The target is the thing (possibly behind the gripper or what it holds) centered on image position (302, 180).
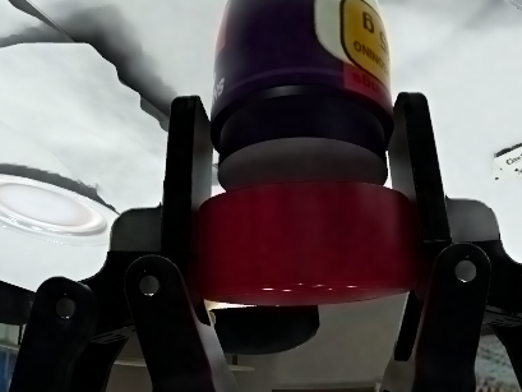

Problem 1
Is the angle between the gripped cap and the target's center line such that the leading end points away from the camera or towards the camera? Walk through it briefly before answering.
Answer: Leading end at (304, 212)
20 mm back along its center line: (308, 295)
If it were straight, that would be at (305, 294)
The difference has a component of 2.2 px away from the camera
At about 0.85 px/mm, that's 2.2 / 0.85 = 2.6 mm
Its rear end leans asin(2.6 / 20) = 7° that way, so its leading end points towards the camera
So: Towards

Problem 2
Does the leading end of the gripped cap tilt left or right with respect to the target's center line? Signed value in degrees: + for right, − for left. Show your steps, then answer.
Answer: Leading end at (304, 212)
20 mm back along its center line: (308, 295)
If it were straight, that would be at (305, 294)
The difference has a component of 2.4 px right
At about 4.42 px/mm, that's 2.4 / 4.42 = 0.5 mm
Its rear end leans asin(0.5 / 20) = 1° that way, so its leading end points left
So: -1
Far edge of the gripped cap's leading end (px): (304, 233)
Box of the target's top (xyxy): [217, 137, 386, 211]
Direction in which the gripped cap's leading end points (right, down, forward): [-0.06, -0.91, 0.42]
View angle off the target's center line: 65°
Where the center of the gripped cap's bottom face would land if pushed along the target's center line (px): (303, 181)
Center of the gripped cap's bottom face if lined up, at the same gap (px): (303, 211)
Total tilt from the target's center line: 8°
